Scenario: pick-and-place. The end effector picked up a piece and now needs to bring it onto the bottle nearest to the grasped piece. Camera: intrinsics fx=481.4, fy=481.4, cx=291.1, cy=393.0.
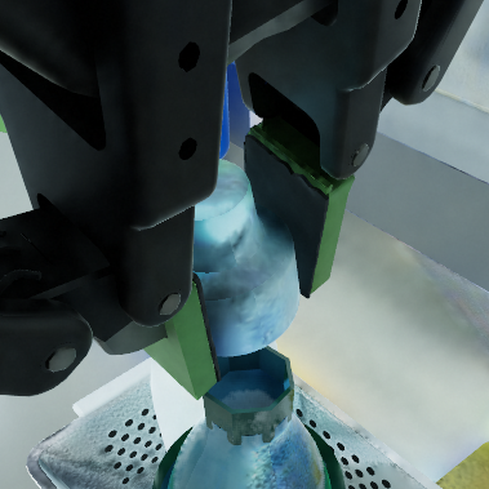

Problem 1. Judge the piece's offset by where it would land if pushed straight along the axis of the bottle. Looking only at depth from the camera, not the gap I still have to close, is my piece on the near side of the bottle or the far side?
It's on the far side.
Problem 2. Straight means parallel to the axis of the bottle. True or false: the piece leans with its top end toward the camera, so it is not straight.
True
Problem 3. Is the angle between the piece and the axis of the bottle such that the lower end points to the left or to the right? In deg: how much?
8° right
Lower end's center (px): (233,304)
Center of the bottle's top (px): (247,375)
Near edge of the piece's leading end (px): (236,358)
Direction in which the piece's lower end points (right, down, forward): [0.08, 0.50, 0.86]
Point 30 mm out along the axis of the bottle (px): (245,299)
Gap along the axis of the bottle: 26 mm
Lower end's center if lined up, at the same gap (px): (245,310)
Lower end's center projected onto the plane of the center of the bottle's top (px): (237,369)
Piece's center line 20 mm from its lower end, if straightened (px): (230,237)
